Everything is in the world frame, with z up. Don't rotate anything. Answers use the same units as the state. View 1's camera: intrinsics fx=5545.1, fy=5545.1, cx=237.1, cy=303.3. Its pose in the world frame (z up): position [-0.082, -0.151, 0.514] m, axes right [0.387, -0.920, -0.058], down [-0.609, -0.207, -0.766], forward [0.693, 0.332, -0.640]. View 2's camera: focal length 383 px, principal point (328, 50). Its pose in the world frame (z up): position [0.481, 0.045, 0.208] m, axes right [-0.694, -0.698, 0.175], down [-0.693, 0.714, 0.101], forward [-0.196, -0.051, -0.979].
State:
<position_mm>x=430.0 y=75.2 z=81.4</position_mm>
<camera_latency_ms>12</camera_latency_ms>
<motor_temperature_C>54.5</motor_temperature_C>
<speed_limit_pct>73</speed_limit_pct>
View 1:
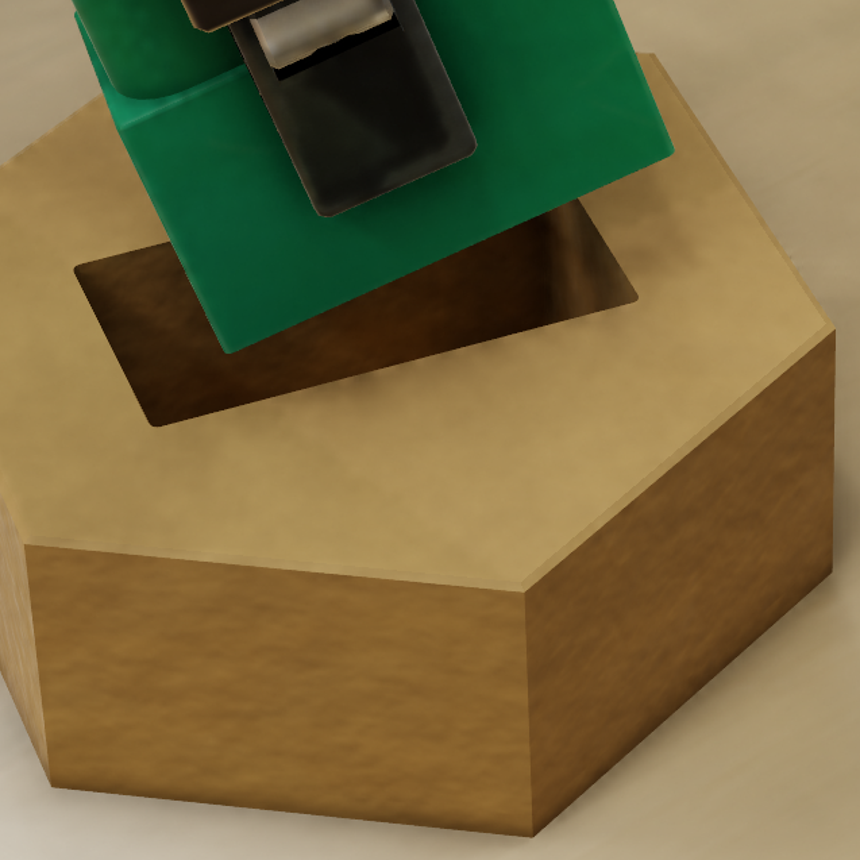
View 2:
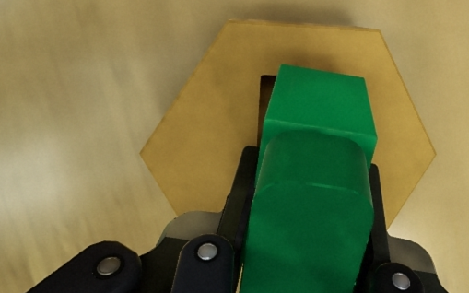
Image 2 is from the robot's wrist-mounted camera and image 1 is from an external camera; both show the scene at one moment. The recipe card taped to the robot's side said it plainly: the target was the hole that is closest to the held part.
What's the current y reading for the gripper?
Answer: 75.2 mm
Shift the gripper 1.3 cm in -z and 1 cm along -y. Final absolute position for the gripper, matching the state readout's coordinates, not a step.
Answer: x=430.0 y=65.2 z=68.4
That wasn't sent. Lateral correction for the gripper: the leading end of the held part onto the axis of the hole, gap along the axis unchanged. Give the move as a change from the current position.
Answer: x=-4.7 y=8.5 z=0.0
